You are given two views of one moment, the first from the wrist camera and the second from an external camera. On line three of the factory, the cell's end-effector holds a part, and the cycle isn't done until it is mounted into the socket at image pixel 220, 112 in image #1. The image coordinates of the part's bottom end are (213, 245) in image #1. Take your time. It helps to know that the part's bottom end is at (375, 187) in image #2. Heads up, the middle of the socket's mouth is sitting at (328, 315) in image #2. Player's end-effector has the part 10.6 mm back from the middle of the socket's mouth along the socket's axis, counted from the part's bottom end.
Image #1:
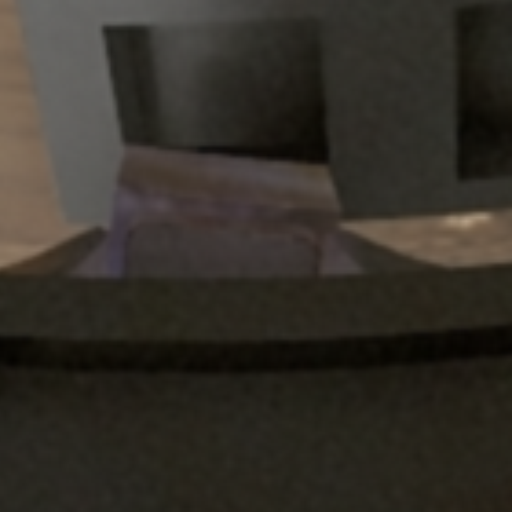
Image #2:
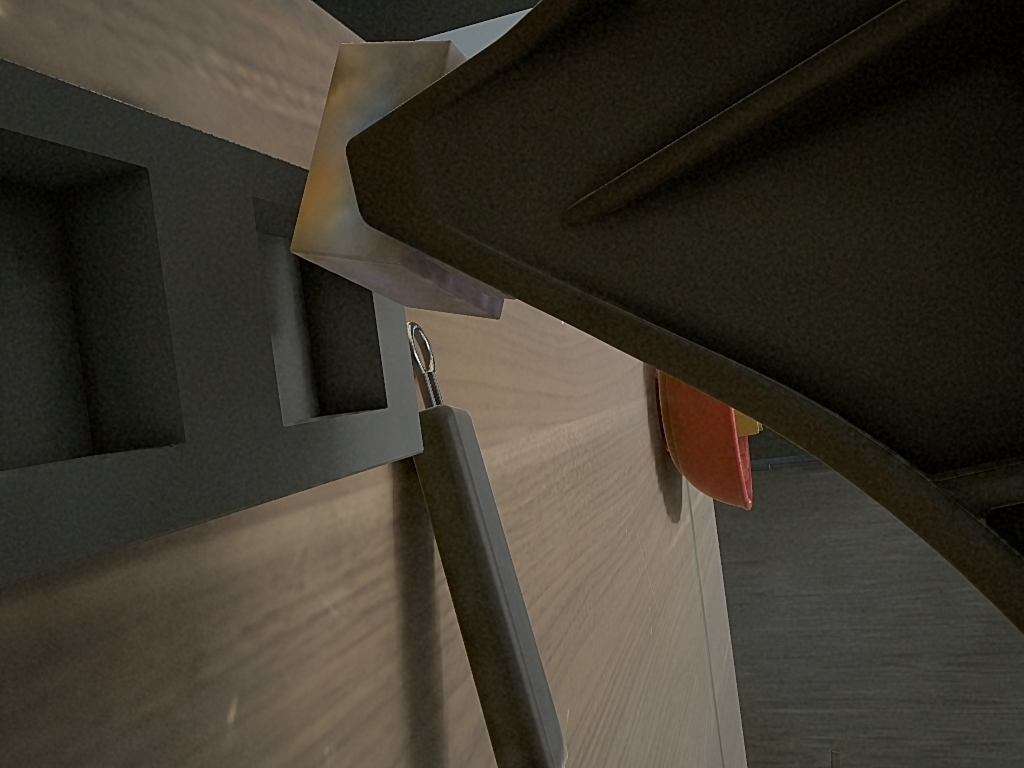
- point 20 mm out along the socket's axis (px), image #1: (204, 188)
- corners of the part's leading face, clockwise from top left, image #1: (124, 143), (327, 165), (297, 337), (103, 316)
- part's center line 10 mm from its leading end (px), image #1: (213, 271)
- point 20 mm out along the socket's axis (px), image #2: (439, 295)
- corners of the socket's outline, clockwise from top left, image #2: (251, 196), (363, 226), (388, 408), (283, 426)
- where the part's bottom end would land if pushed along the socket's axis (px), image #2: (318, 200)
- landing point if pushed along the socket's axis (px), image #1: (220, 205)

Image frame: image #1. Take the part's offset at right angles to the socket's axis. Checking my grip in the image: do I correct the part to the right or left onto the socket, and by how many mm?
Left, 3.0 mm

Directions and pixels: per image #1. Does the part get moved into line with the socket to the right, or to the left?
left

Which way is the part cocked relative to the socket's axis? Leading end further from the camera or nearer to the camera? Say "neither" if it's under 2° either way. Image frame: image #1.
further

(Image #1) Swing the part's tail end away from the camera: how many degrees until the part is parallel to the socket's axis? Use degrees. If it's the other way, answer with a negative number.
17

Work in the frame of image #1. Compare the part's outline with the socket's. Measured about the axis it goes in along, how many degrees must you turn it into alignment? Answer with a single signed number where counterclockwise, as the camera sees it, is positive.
+13 degrees

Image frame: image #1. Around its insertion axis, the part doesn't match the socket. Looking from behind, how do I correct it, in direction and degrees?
Counter-clockwise by 13°

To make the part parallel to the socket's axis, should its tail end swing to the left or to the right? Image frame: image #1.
left

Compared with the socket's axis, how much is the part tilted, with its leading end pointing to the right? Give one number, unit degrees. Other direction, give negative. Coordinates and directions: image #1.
-4

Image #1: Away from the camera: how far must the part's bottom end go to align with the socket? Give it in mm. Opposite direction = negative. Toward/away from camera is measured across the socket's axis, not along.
-19.1

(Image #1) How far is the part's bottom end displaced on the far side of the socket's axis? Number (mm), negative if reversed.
19.1

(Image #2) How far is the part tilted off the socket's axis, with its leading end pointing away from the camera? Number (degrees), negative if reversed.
12
